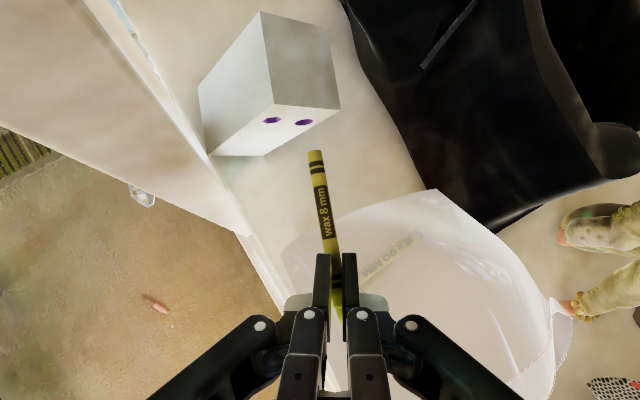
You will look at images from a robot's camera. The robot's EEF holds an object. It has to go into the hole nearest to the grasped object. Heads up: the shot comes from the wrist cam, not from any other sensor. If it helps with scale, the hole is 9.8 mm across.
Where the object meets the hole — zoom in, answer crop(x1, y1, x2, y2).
crop(240, 80, 370, 210)
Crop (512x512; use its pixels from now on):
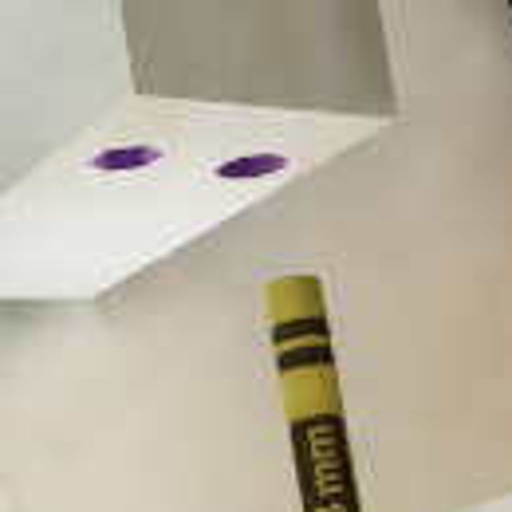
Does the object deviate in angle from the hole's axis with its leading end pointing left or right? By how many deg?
left, 1°
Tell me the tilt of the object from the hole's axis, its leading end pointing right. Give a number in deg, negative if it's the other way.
-1
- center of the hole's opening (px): (251, 167)
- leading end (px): (291, 283)
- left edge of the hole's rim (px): (216, 172)
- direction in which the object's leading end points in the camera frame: [-0.17, -0.97, 0.17]
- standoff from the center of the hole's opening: 16.9 mm
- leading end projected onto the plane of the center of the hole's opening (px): (272, 165)
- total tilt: 4°
